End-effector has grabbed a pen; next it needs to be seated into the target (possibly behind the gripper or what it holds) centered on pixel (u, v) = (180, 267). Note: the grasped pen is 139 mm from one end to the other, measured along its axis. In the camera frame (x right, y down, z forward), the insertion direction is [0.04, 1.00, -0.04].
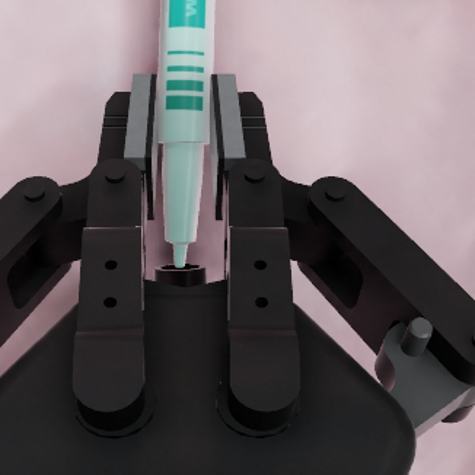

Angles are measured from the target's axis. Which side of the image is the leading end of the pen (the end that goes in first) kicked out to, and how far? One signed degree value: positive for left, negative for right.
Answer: 4.0°
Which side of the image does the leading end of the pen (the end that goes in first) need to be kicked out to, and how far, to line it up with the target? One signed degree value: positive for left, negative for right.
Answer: -4.0°
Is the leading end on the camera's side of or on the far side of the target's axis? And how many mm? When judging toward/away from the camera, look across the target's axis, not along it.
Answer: Unclear from this view: probably between 12.0 mm to the camera's side and 2.0 mm to the far side. I'd look again from closer, or from another side.
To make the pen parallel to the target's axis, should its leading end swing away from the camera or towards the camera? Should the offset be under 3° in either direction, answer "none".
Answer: none
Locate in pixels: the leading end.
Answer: (179, 267)
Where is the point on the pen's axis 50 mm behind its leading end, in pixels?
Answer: (184, 98)
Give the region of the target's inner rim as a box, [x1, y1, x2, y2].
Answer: [160, 264, 199, 270]
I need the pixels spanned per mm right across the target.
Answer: 3.3
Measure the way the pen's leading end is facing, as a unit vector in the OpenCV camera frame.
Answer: [-0.03, 1.00, -0.05]
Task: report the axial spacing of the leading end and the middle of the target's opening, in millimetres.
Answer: 0.9 mm
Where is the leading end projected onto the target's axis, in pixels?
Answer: (179, 264)
